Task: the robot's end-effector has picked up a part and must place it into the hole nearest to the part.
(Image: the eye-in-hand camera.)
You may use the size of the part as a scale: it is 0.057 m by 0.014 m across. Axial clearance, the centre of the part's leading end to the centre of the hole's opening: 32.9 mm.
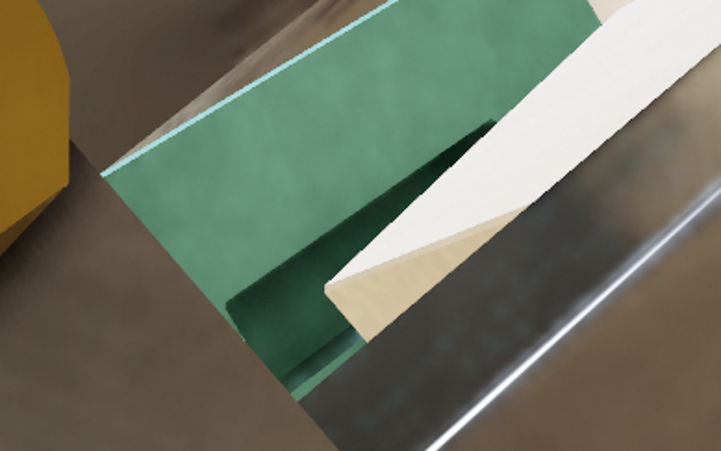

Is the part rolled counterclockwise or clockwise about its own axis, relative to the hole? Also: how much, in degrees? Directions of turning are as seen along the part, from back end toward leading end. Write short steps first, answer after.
Across its leading end, its midline runs from (476, 142) to (547, 227)
Matched to the hole, that would run from (482, 137) to (541, 232)
So it's rolled about 9° counterclockwise
=> 9° counterclockwise

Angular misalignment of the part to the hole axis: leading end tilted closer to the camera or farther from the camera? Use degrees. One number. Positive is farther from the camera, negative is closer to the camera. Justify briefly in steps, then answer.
If it were straight, the part would be seen about 42° from end-on
It's seen about 28° from end-on
Its back end leans 42 - 28 = 14° closer to the camera, so its leading end points farther from the camera
=> 14

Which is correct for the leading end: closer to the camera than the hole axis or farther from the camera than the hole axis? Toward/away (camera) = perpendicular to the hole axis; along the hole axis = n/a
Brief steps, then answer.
Leading end at (512, 185), hole at (394, 249)
Gap along the axis ≈ 32.9 mm
Pushed straight in, it lands at (367, 248)
Its miss has a component of 23.8 px closer to the camera
Scale that way ≈ 5.66 px/mm
Offset = 23.8 / 5.66 = 4.2 mm
=> Closer

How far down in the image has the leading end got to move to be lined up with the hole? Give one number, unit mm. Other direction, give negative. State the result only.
1.6

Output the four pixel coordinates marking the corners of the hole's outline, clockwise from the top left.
(222, 304), (493, 116), (543, 201), (281, 400)

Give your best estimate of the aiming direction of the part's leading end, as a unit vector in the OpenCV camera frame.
[-0.34, 0.18, 0.92]

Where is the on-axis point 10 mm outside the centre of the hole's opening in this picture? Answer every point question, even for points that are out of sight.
(435, 231)

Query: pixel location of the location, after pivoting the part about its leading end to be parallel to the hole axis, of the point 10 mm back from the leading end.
(562, 162)

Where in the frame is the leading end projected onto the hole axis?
(539, 186)
